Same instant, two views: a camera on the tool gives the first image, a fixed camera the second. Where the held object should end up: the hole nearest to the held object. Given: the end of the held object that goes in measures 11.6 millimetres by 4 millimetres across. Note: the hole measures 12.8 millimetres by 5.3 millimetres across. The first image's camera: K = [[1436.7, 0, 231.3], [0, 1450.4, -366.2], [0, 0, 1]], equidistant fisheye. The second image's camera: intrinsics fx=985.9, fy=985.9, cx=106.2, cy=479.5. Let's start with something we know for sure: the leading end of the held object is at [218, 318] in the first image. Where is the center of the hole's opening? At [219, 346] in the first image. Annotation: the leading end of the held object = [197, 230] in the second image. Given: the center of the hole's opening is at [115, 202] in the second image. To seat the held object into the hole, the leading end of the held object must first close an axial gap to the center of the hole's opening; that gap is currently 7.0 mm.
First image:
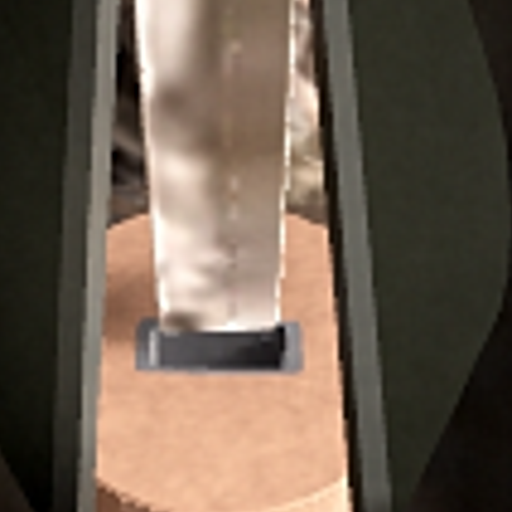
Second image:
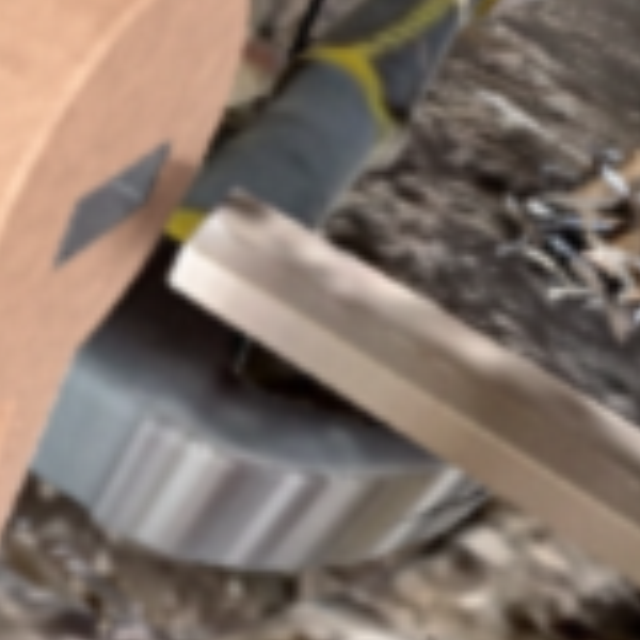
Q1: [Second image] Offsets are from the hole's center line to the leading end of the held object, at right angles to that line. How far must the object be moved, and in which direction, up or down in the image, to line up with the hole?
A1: 1.5 mm down
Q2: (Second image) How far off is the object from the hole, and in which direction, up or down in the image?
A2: 1.5 mm up
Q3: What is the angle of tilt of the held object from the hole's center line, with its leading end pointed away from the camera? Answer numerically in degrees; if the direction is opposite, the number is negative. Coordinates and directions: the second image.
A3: -1.1
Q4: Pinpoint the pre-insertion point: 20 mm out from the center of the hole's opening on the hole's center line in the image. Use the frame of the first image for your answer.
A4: [221, 212]
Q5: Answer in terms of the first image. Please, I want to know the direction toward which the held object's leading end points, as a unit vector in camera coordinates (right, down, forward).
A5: [0.00, 0.90, 0.44]
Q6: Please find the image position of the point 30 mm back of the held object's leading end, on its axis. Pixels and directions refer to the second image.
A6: [546, 445]
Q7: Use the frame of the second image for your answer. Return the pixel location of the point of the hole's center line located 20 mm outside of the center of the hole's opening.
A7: [332, 339]
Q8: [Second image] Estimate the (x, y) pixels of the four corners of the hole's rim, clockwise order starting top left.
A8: [83, 201], [163, 148], [141, 203], [63, 260]
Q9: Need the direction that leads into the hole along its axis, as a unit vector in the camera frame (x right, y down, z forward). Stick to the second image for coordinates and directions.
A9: [-0.82, -0.56, 0.15]
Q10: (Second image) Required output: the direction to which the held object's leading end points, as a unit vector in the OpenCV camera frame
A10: [-0.82, -0.55, 0.13]
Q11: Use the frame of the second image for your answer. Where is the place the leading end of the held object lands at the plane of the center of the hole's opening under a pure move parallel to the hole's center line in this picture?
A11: [122, 183]
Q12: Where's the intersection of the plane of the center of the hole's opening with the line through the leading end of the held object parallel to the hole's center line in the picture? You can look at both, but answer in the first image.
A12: [217, 360]
